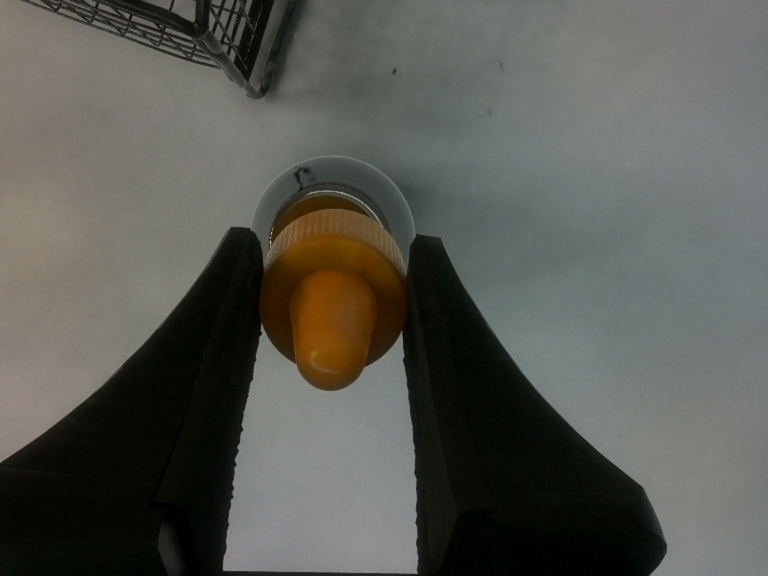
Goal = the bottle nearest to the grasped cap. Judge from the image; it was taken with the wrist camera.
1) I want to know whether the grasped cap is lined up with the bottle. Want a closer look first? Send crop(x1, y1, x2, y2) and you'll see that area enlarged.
crop(210, 150, 480, 420)
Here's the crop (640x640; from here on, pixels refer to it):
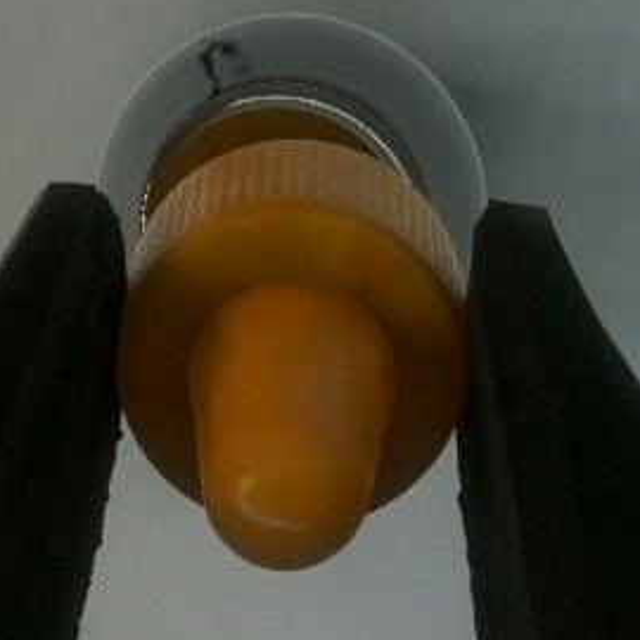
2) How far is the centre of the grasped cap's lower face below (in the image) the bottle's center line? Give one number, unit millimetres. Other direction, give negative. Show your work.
Leading end at (296,299), bottle at (277,235)
Gap along the axis ≈ 6.0 mm
Pushed straight on, it lands at (298,293)
Its miss has a component of 57.9 px down in the image
Scale that way ≈ 10.09 px/mm
Offset = 57.9 / 10.09 = 5.7 mm
=> 5.7
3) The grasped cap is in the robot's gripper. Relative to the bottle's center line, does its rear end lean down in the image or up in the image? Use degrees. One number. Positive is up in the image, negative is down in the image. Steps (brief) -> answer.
Leading end at (296,299)
30 mm back along its center line: (289,426)
If it were straight, that would be at (289,335)
The difference has a component of 92.6 px down in the image
At about 12.94 px/mm, that's 92.6 / 12.94 = 7.2 mm
Its rear end leans asin(7.2 / 30) = 14° that way, so its leading end points up in the image
=> -14
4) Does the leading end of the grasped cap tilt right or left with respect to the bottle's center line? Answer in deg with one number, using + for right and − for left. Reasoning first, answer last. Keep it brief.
Leading end at (296,299)
30 mm back along its center line: (289,426)
If it were straight, that would be at (289,335)
The difference has a component of 1.0 px left
At about 13.11 px/mm, that's 1.0 / 13.11 = 0.1 mm
Its rear end leans asin(0.1 / 30) = 0° that way
=> 0
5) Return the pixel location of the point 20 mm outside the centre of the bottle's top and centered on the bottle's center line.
(270,247)
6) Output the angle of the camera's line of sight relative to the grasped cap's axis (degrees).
19°
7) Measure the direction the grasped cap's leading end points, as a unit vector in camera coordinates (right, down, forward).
[-0.05, -0.34, 0.94]
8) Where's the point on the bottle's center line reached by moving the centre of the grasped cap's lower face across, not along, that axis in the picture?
(275,239)
